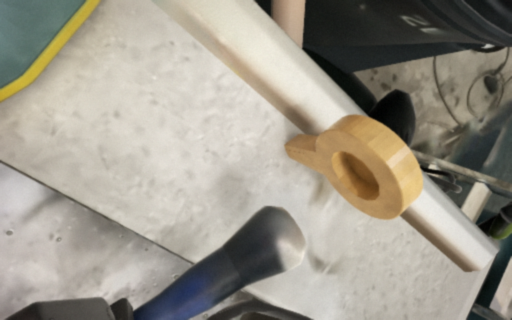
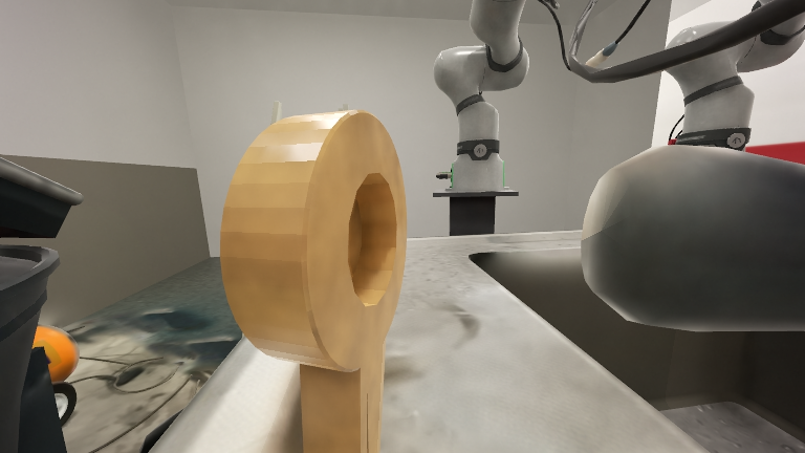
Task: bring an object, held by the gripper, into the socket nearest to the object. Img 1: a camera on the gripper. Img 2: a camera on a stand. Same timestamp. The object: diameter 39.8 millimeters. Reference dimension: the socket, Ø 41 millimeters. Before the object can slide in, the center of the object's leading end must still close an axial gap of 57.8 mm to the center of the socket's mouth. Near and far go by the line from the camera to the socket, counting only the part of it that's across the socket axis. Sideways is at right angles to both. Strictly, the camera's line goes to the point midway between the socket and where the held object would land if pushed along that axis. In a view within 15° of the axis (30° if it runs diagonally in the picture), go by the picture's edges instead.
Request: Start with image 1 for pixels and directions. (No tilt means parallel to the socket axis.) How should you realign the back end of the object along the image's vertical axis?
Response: Tilt it down

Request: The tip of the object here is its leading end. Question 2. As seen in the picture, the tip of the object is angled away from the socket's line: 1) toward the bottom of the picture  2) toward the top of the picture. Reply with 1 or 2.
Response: 1

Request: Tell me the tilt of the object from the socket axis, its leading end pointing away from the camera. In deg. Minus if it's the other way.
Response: -0.8

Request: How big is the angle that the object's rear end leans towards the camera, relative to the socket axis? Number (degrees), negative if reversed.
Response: -0.8

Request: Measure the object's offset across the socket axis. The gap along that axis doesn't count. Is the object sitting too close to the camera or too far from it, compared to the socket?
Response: Too close

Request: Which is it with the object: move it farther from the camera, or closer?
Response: Move it farther from the camera, 6 mm.
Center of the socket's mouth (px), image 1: (354, 176)
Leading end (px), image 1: (292, 227)
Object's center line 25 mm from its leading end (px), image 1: (257, 250)
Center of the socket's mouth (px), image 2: (378, 238)
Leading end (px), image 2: (601, 230)
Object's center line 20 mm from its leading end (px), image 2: (713, 242)
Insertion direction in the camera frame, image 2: [-0.96, -0.02, 0.26]
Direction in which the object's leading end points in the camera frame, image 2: [-0.93, -0.12, 0.34]
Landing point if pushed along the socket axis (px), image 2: (373, 225)
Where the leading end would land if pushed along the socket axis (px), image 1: (357, 173)
